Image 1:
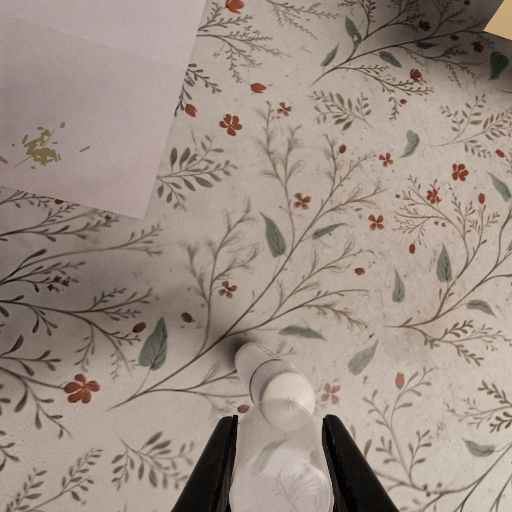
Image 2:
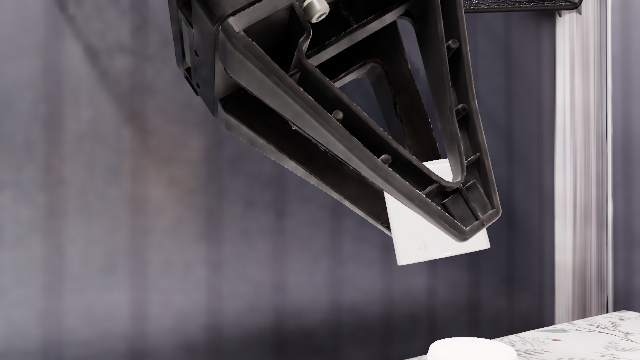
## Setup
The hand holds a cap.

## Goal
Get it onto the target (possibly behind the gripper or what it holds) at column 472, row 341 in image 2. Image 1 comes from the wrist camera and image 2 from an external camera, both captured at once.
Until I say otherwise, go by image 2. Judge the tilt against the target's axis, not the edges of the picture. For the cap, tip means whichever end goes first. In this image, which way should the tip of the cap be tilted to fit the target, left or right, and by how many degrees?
Left, 13 degrees
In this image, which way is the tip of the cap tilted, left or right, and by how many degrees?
Right, 13 degrees
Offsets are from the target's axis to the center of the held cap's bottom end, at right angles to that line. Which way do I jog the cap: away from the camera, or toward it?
toward
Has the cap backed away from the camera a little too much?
Yes
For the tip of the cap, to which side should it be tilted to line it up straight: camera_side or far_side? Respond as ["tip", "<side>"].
["tip", "far_side"]
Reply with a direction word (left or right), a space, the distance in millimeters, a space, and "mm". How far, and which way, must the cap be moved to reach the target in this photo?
right 7 mm
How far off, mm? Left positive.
7 mm
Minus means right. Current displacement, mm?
7 mm
